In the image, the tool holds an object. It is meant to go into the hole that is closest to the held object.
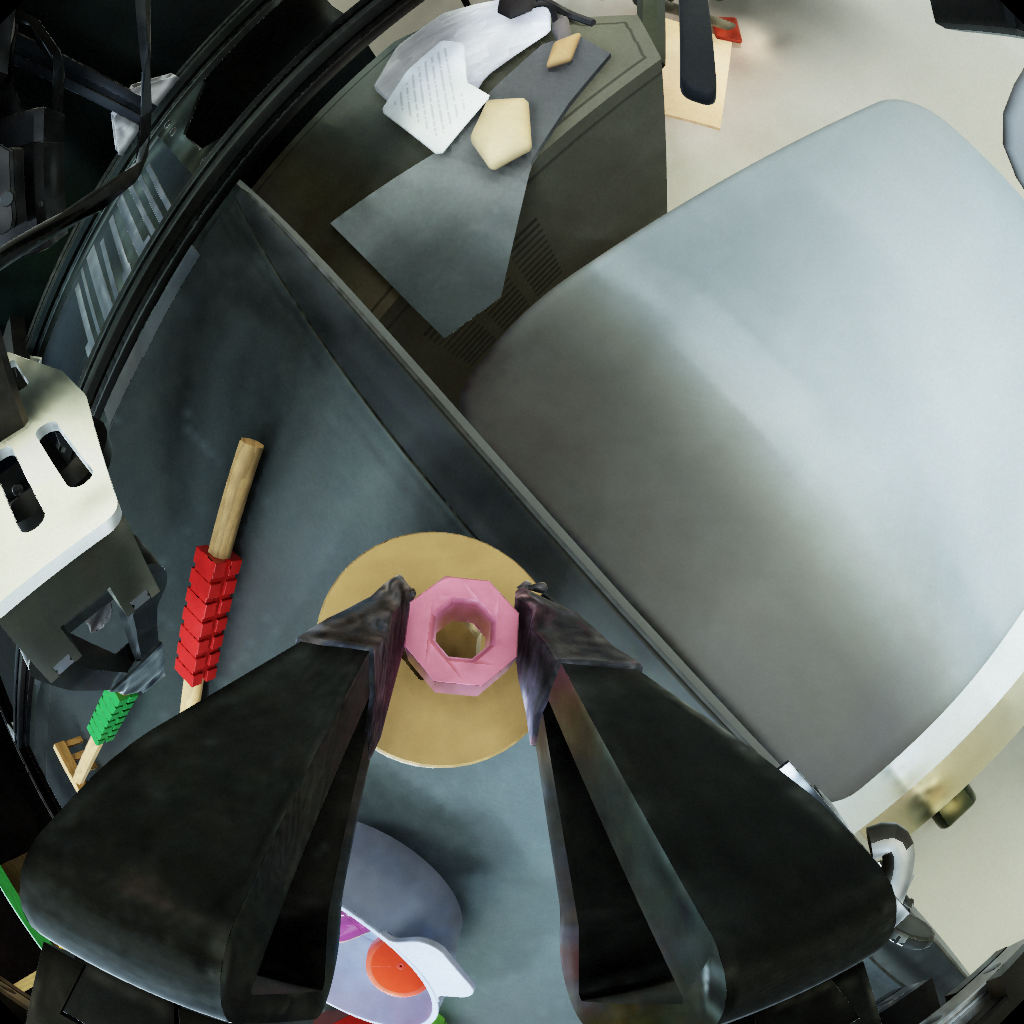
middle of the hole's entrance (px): (440, 641)
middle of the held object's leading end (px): (459, 646)
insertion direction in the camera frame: [-0.23, 0.50, 0.84]
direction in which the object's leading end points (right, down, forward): [-0.14, 0.49, 0.86]
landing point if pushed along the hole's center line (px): (446, 670)
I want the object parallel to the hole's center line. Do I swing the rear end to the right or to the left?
right
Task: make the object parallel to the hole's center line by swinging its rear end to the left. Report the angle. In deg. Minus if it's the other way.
-5
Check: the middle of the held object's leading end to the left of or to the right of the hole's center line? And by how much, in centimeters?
0.20 cm right
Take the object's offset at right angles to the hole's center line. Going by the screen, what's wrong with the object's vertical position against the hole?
It's low
